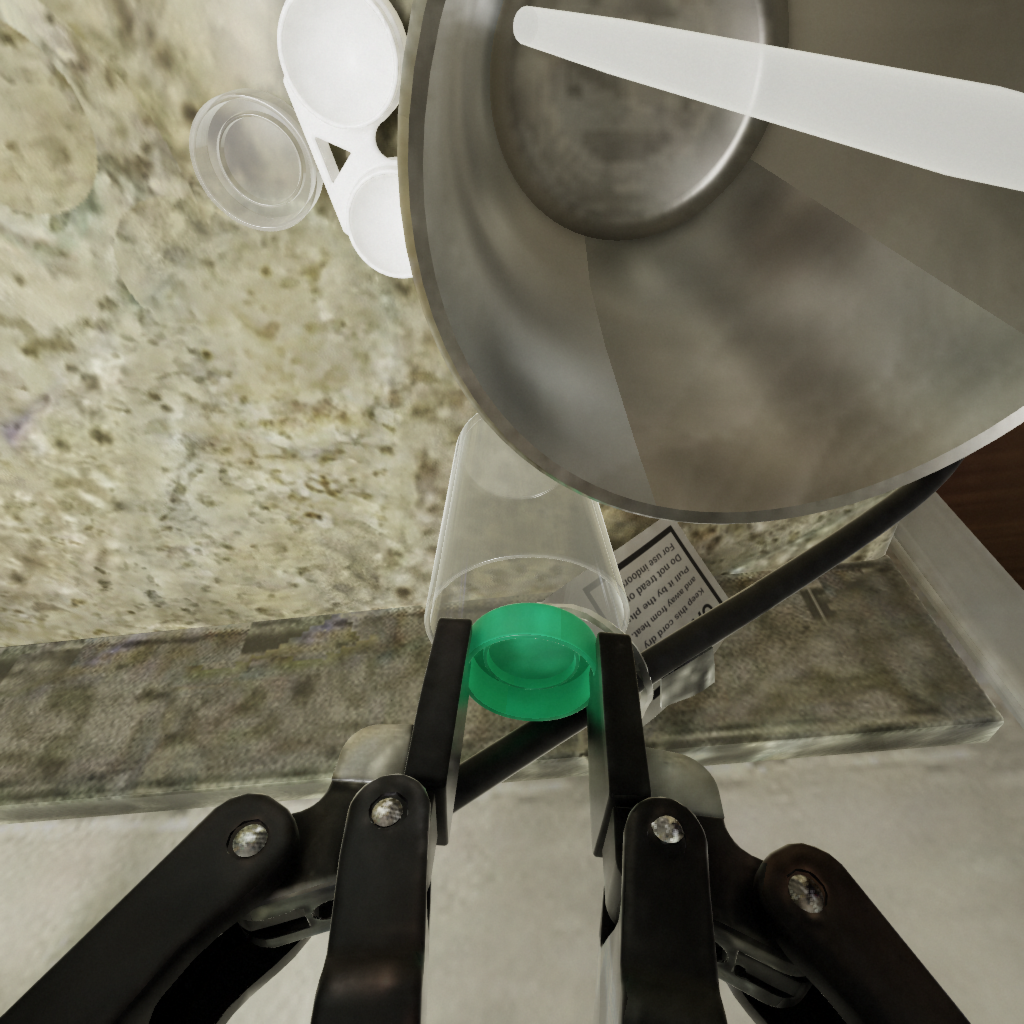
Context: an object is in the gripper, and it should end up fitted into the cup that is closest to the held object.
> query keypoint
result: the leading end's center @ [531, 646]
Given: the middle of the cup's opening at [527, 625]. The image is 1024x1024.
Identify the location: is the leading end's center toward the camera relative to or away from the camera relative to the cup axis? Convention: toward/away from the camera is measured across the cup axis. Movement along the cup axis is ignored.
Toward

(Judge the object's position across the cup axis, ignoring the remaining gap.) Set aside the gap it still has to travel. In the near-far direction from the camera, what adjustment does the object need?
Move it farther from the camera.

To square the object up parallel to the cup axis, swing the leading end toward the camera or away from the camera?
Toward

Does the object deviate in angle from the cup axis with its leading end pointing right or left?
Right

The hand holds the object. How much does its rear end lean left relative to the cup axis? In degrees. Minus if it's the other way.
5
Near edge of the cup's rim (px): [523, 558]
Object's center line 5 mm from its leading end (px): [530, 664]
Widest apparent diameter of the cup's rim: 194 px
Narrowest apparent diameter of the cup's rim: 120 px
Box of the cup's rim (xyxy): [429, 558, 623, 678]
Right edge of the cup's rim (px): [624, 620]
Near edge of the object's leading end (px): [529, 600]
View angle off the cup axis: 53 degrees
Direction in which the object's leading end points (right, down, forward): [0.07, -0.60, 0.79]
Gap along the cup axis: 14.3 mm
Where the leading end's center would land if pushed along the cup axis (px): [529, 598]
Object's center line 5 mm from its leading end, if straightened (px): [532, 665]
